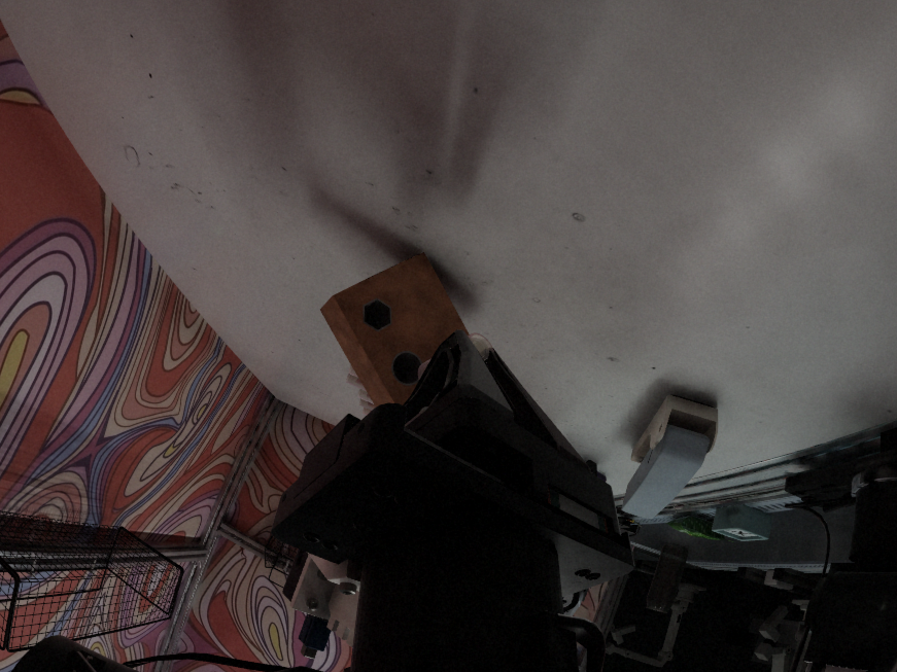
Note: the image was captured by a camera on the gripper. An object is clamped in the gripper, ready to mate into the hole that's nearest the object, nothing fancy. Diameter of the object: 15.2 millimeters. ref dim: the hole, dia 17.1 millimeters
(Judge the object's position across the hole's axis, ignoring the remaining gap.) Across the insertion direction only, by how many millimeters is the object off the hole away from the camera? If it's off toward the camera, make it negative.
-5 mm
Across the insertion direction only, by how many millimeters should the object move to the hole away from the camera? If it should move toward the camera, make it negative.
+5 mm
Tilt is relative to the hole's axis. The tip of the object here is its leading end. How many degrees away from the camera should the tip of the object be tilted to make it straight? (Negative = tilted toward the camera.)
12.7°
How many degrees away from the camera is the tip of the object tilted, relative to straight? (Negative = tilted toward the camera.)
-12.7°
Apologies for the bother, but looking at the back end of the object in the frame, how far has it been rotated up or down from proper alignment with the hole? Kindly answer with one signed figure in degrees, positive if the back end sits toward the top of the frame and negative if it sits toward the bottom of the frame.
+9.3°
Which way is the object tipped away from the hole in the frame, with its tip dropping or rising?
dropping
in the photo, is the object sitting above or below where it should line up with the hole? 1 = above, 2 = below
2
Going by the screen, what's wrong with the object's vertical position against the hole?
It's low
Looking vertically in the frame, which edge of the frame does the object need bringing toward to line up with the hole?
The top edge
